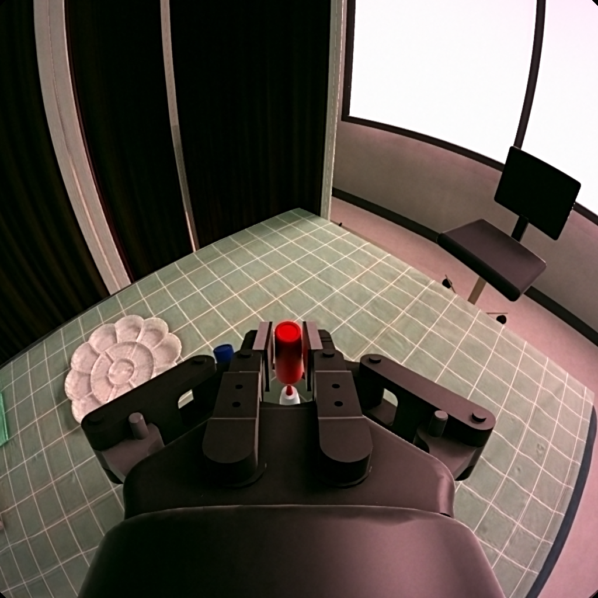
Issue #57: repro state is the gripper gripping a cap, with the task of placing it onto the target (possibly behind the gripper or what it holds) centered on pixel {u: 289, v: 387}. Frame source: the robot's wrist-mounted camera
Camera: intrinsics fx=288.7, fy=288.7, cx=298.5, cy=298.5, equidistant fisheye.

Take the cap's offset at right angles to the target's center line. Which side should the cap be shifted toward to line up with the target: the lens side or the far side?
the lens side
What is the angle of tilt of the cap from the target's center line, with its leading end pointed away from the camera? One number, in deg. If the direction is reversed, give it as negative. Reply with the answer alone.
4
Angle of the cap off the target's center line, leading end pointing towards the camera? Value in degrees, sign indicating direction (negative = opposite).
-4
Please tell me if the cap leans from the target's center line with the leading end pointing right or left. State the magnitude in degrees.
0 deg
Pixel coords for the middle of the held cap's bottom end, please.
(288, 372)
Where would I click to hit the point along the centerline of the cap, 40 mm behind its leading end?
(287, 336)
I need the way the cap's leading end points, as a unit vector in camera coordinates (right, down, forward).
[-0.02, 0.66, 0.75]
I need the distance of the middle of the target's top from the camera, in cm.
18.1 cm
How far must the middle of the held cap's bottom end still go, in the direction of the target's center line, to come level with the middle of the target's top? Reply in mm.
5 mm
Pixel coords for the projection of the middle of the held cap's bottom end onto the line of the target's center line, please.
(289, 383)
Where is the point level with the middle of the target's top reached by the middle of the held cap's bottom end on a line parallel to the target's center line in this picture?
(288, 376)
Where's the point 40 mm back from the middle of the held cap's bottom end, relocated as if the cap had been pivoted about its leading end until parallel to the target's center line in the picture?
(287, 331)
